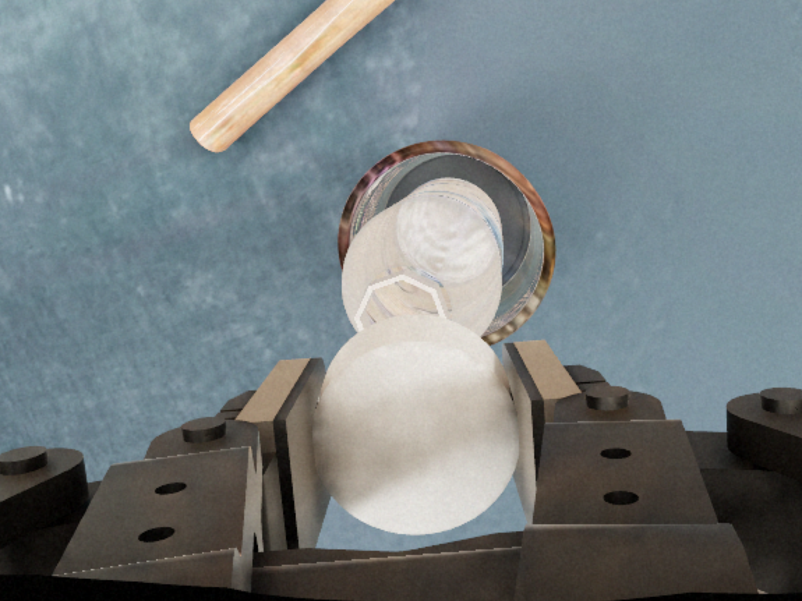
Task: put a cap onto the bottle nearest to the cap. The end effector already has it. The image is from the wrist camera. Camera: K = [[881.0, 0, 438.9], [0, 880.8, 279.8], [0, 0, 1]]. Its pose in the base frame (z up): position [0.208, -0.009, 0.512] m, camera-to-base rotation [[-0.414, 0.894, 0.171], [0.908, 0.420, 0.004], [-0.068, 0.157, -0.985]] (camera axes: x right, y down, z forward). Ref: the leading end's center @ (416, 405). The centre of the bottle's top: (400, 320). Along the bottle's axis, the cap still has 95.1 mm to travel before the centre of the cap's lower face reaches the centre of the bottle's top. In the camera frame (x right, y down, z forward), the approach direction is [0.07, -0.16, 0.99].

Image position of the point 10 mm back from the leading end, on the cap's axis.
(416, 432)

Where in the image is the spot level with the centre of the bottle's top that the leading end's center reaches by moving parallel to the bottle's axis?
(450, 299)

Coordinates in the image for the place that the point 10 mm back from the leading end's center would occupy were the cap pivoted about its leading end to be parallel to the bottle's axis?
(409, 426)

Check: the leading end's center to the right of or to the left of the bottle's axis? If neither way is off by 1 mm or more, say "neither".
Right

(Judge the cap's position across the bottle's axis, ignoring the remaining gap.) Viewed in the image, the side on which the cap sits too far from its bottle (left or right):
Right

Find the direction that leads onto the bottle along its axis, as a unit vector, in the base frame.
[0.00, 0.00, -1.00]

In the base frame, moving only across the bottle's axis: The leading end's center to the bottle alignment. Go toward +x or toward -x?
+x

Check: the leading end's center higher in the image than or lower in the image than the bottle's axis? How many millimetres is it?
Higher, 6.1 mm

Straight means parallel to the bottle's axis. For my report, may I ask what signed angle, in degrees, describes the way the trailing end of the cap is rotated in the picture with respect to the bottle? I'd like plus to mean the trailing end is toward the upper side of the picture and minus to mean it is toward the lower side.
-5°

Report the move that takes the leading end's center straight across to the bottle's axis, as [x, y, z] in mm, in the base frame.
[11.0, -9.4, 0.0]
